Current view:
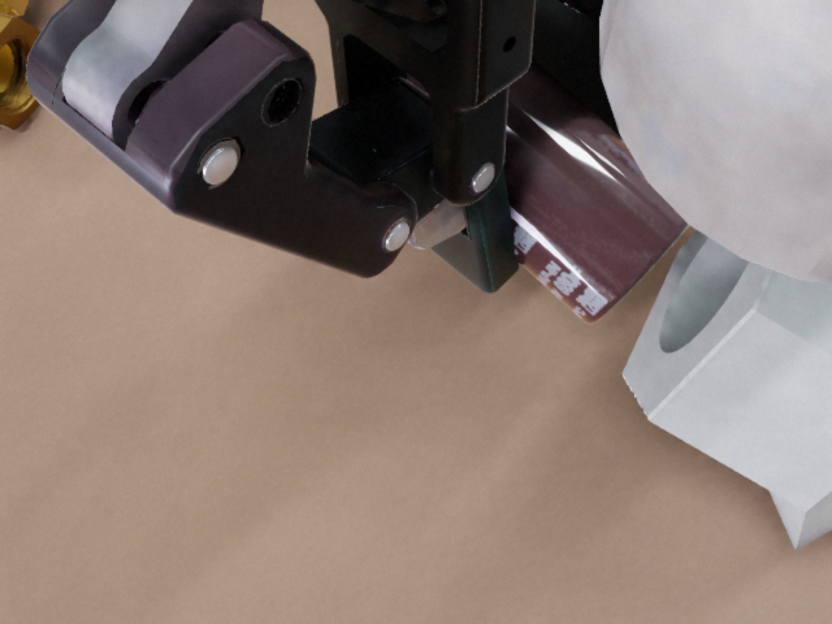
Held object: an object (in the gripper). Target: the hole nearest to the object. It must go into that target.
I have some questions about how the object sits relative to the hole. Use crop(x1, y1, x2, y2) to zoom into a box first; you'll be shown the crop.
crop(330, 40, 780, 490)
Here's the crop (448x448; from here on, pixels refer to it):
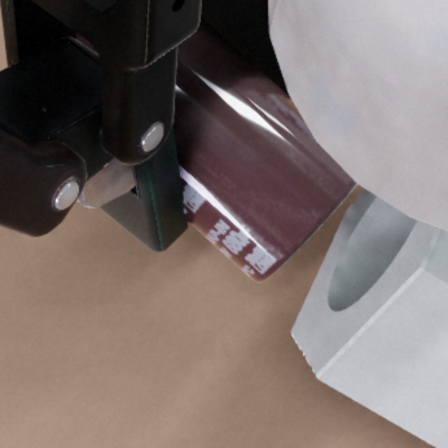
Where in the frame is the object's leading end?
(313, 227)
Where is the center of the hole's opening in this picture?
(378, 234)
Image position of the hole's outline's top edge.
(426, 158)
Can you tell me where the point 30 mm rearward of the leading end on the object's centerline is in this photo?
(192, 118)
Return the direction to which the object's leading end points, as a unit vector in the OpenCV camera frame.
[0.74, 0.68, -0.06]
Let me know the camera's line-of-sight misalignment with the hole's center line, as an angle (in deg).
74°
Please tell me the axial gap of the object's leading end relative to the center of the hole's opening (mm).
7.7 mm
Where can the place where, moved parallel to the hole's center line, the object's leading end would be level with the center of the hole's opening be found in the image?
(349, 248)
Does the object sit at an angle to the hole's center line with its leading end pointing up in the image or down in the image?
down
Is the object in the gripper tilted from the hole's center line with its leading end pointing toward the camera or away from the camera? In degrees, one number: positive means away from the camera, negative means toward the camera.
-10
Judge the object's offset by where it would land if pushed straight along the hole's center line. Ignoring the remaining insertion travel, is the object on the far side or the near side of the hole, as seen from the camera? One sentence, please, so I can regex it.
It is on the far side.
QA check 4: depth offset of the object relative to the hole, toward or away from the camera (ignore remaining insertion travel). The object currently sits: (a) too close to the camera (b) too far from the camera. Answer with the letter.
b
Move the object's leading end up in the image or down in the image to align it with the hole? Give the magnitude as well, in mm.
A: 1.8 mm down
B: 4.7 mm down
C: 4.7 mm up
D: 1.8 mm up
C
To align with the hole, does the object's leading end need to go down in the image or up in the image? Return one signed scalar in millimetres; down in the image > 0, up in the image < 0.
-4.7
